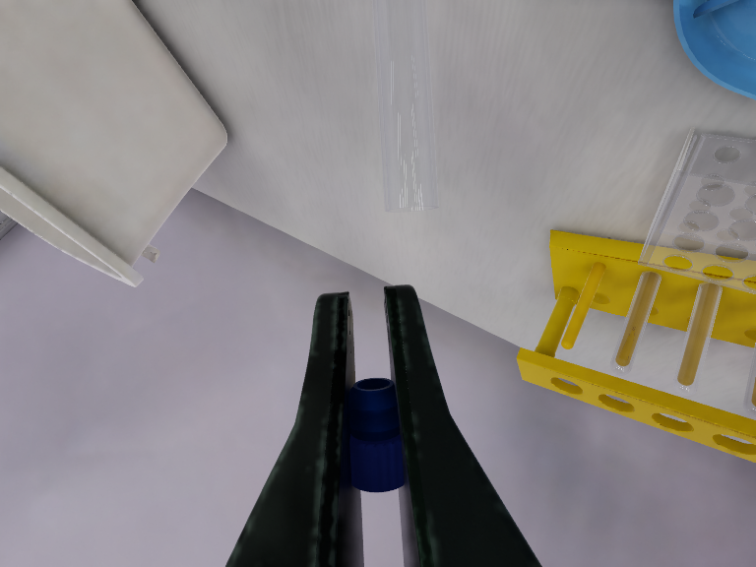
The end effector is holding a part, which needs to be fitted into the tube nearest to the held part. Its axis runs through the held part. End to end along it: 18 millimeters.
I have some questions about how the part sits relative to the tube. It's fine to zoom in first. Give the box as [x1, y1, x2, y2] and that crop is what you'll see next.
[150, 110, 550, 510]
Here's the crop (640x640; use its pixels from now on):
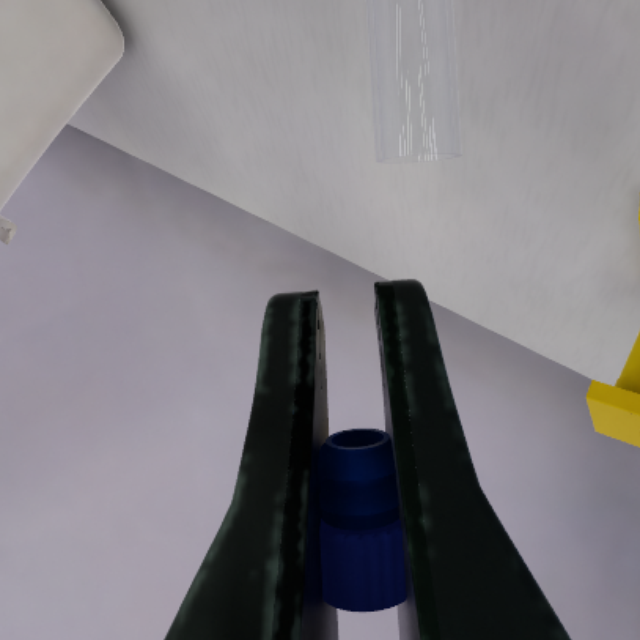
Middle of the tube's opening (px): (418, 158)
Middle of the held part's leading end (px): (357, 438)
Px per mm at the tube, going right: 7.2
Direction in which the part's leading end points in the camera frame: [-0.07, -0.99, -0.09]
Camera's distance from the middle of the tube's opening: 9.8 cm
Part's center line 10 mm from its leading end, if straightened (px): (363, 521)
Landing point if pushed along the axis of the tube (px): (337, 149)

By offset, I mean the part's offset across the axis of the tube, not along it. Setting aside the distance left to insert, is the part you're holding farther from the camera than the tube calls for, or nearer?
Nearer

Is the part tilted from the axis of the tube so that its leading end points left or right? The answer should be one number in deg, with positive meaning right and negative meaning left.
0
